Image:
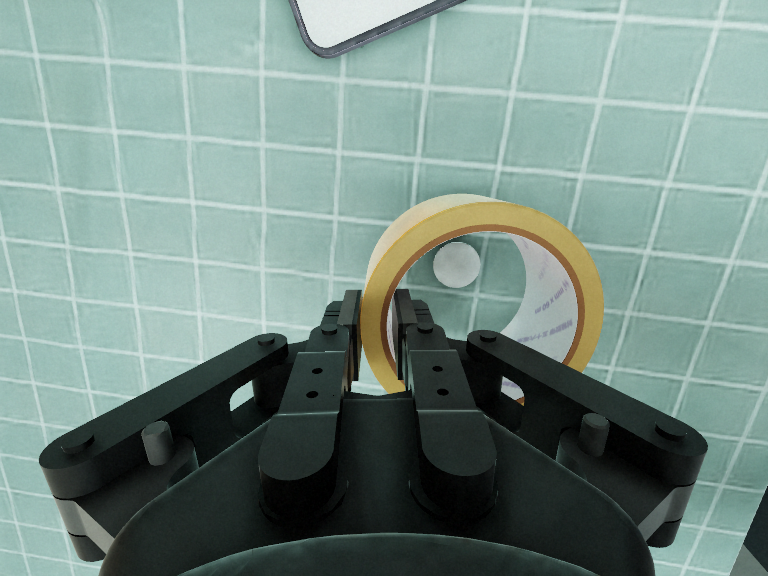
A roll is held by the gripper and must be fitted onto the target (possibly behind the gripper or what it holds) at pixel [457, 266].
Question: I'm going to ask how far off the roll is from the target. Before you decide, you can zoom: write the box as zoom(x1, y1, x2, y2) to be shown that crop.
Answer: zoom(270, 100, 580, 410)
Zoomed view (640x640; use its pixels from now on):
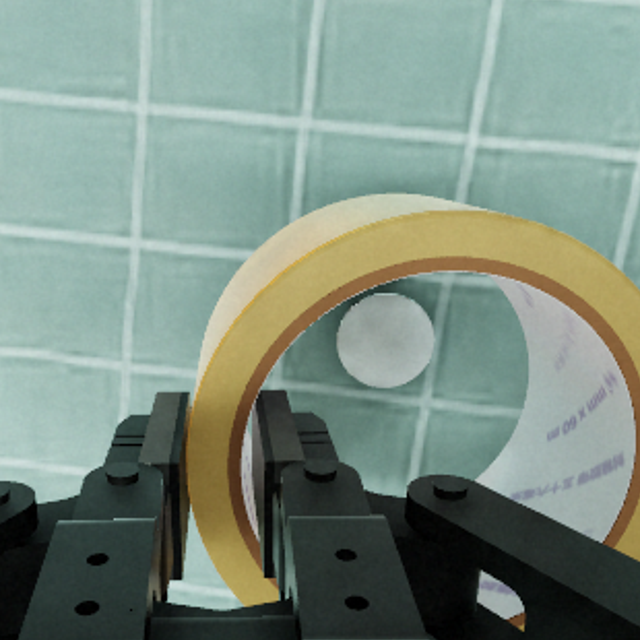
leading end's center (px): [383, 384]
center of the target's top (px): [386, 343]
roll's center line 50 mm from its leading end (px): [432, 459]
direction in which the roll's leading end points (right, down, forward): [0.00, -0.29, 0.96]
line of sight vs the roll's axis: 20.0°

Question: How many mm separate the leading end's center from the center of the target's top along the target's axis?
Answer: Unclear when looking along the axis: roughly 29 to 53 mm. A side view would help.
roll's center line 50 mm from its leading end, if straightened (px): [406, 457]
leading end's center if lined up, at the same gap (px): [398, 374]
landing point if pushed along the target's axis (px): [373, 351]

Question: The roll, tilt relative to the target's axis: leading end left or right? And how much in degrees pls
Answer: left, 5.6°

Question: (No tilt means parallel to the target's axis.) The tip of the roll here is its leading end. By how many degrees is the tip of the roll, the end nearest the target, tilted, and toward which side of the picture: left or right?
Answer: 5.6° to the left

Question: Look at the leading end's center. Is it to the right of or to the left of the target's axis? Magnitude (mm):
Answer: left, 4 mm

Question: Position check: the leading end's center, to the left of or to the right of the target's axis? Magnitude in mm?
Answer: left, 4 mm

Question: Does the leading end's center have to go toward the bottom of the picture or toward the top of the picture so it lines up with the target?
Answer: up

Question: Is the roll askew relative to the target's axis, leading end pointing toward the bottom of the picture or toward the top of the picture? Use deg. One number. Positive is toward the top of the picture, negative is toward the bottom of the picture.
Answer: +0.3
